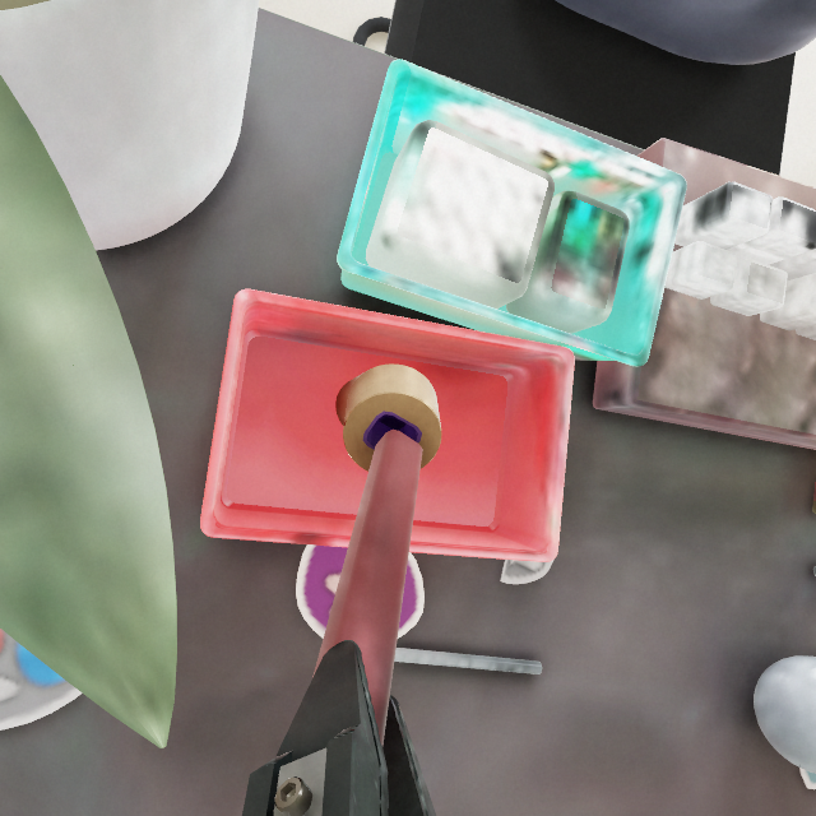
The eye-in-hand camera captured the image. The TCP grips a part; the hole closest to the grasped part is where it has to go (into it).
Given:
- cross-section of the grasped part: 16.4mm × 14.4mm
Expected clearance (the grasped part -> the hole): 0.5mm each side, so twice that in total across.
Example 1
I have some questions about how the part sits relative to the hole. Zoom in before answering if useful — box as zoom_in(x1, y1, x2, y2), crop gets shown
zoom_in(280, 390, 470, 580)
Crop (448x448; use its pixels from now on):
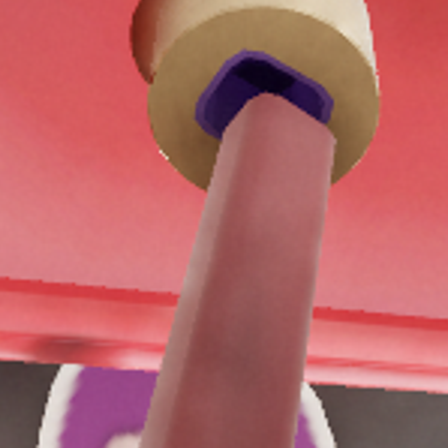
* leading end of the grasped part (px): (278, 141)
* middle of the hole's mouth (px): (263, 109)
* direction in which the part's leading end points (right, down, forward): [0.09, -0.45, 0.89]
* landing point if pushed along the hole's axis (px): (278, 132)
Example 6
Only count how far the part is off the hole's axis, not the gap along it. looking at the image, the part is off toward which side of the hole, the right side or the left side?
the right side
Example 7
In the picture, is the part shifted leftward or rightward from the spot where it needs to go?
It's shifted rightward.
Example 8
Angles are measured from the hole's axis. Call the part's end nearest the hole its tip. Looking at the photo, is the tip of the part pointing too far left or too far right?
It's pointing too far right.
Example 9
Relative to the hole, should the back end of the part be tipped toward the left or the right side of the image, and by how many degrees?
Toward the right side, 7 degrees
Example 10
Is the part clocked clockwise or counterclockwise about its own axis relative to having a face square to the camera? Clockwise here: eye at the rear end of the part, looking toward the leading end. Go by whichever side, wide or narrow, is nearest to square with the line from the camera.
clockwise
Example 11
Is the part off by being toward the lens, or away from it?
Away from the lens, 4 mm.
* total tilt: 7°
